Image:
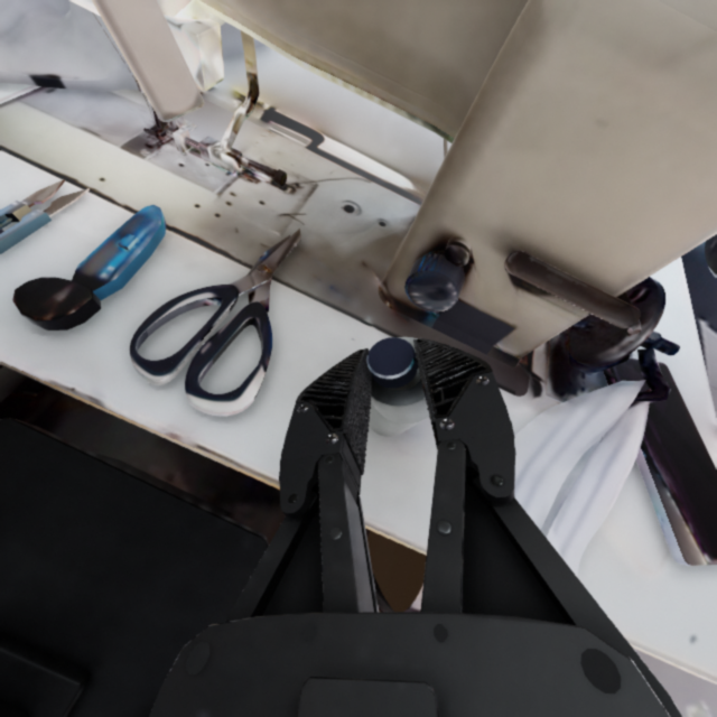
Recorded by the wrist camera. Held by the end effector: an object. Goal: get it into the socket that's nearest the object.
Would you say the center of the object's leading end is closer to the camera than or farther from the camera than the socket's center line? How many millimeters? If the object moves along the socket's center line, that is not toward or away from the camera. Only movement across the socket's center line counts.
Closer, 2.1 mm
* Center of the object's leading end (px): [394, 368]
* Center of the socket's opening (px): [400, 369]
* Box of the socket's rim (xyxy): [377, 349, 424, 390]
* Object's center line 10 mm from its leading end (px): [391, 359]
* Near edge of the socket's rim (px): [406, 389]
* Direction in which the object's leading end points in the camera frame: [0.25, 0.51, 0.82]
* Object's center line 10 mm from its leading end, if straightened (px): [391, 358]
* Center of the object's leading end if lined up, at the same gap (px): [398, 363]
